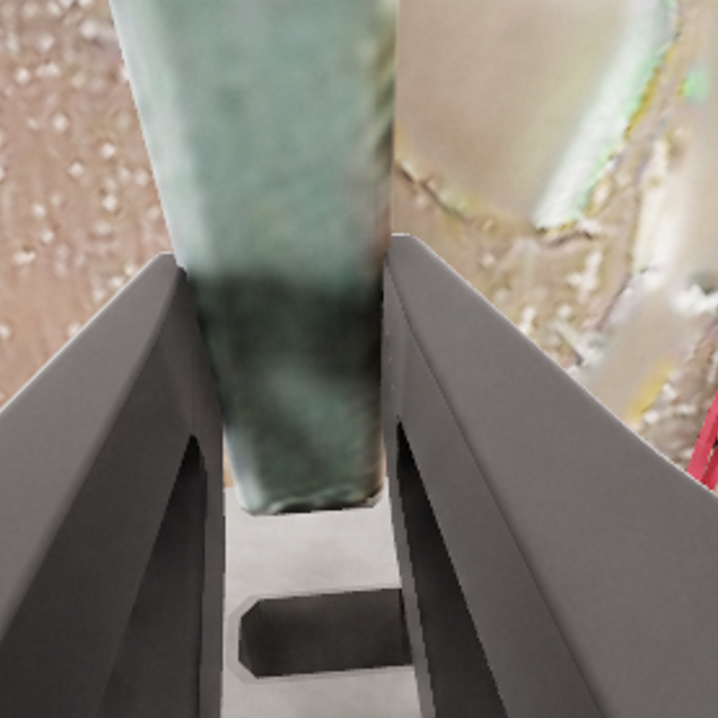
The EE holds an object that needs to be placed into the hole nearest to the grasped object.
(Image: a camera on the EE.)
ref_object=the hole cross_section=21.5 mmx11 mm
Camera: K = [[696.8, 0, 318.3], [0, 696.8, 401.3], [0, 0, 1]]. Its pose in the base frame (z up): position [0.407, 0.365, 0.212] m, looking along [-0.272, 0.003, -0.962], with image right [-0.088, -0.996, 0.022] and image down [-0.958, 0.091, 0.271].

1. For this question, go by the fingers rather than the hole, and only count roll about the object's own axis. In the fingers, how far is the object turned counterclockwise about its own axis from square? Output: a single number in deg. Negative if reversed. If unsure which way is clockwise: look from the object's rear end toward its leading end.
1
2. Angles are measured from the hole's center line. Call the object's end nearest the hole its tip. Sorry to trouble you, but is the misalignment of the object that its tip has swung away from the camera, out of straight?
Yes
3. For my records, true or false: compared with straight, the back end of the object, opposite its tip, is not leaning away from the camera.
True
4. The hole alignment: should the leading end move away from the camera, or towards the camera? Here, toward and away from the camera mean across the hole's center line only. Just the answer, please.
Towards
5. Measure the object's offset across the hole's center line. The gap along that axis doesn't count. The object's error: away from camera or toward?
Away from the camera.
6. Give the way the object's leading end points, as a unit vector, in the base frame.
[-0.83, 0.01, -0.55]
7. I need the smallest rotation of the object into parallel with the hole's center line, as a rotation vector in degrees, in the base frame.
[0, 15, 1]
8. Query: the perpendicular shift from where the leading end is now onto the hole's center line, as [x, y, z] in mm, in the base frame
[-2.3, -0.7, 7.0]
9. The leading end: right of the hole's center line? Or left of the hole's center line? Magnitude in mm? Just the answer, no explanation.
Left, 0.5 mm
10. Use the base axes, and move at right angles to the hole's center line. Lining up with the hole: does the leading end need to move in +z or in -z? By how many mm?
+z, 7.0 mm
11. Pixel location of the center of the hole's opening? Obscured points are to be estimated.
[331, 630]
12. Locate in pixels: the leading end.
[311, 492]
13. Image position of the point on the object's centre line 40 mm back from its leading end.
[278, 173]
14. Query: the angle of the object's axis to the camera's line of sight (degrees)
34°
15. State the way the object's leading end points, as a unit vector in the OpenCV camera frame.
[0.05, 0.65, 0.76]
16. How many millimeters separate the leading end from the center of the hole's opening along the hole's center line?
14.9 mm
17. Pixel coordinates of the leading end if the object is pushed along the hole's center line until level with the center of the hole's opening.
[321, 581]
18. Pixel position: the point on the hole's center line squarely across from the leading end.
[321, 538]
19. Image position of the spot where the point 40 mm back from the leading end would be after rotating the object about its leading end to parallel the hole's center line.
[270, 119]
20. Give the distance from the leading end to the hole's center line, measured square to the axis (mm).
7.4 mm
